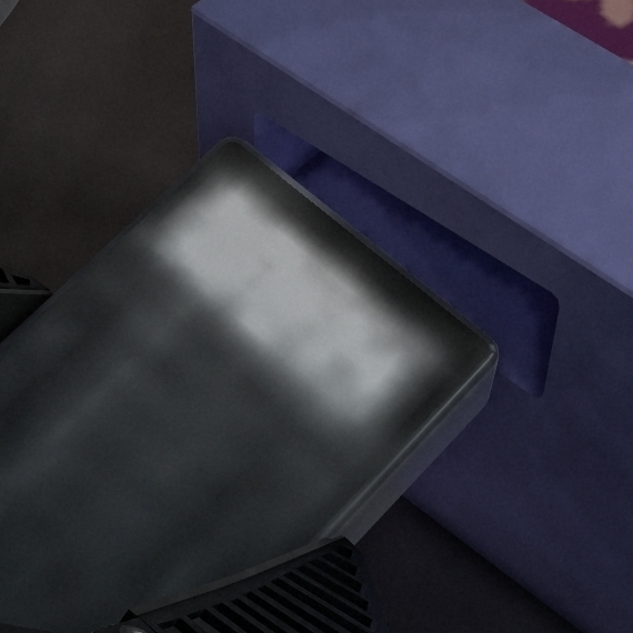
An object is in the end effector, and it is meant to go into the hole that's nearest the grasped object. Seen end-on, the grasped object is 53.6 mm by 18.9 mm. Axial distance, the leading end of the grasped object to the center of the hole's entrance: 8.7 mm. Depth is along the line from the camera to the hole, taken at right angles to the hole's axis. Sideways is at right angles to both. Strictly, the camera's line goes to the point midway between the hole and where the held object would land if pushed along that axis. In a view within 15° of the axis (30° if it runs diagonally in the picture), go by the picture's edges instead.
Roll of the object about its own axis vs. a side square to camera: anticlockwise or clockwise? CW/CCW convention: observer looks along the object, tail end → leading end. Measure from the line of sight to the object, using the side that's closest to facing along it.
Anticlockwise
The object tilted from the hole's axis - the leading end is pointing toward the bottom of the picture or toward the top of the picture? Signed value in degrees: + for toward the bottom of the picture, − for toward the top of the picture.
-4
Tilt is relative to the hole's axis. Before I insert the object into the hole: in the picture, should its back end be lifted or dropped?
Lifted
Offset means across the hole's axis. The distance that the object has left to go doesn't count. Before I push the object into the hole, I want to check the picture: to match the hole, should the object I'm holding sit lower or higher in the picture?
lower
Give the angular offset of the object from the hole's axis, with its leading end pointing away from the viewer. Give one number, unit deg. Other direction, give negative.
-11
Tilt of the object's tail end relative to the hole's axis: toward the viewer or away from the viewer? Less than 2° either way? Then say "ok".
Away
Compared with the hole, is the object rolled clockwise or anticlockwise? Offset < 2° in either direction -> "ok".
Clockwise
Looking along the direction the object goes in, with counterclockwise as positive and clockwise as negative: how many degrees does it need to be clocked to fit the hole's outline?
10°
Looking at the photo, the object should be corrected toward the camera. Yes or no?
No
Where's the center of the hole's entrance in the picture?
(395, 246)
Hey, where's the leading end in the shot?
(364, 256)
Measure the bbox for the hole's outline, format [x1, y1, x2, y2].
[254, 113, 558, 396]
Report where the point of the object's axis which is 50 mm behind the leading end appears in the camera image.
(120, 497)
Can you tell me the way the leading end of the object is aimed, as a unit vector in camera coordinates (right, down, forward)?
[0.68, -0.66, 0.33]
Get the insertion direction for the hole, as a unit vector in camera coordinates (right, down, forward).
[0.67, -0.54, 0.51]
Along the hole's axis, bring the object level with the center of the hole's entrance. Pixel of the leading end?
(402, 223)
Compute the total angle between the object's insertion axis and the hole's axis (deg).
12°
